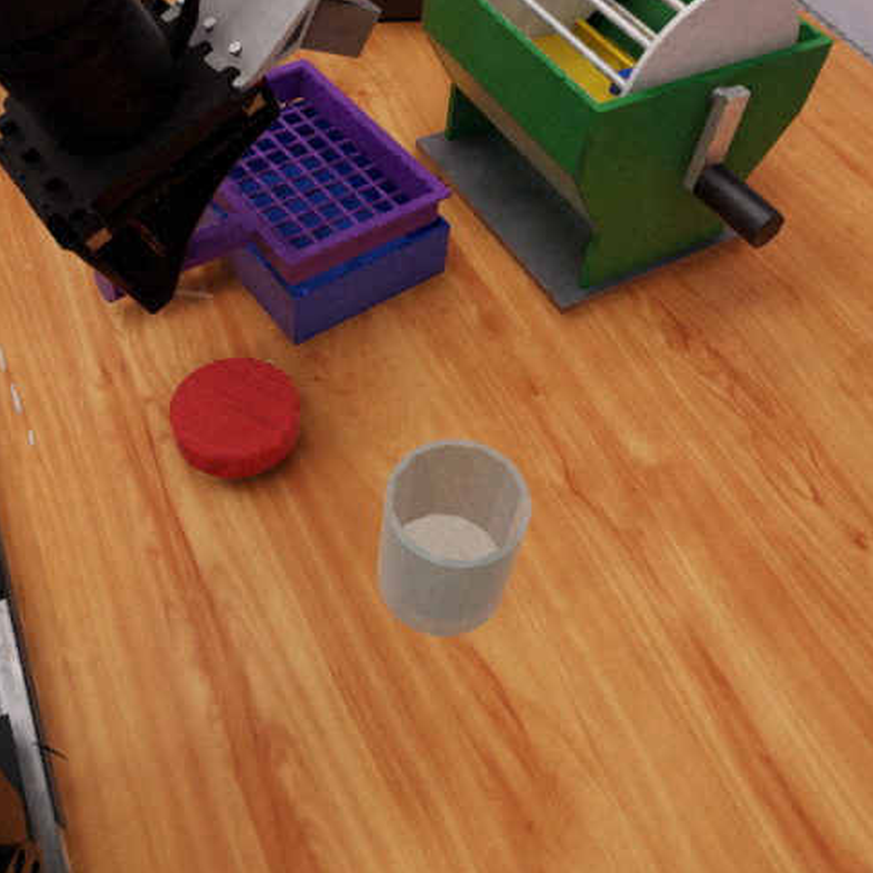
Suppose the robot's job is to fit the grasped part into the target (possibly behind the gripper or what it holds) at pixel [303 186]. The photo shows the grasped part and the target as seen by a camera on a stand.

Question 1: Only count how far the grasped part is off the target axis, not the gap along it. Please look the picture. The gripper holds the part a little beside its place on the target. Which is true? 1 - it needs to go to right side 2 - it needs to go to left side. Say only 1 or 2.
1

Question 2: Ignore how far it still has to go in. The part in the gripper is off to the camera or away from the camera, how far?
To the camera, 6 mm.
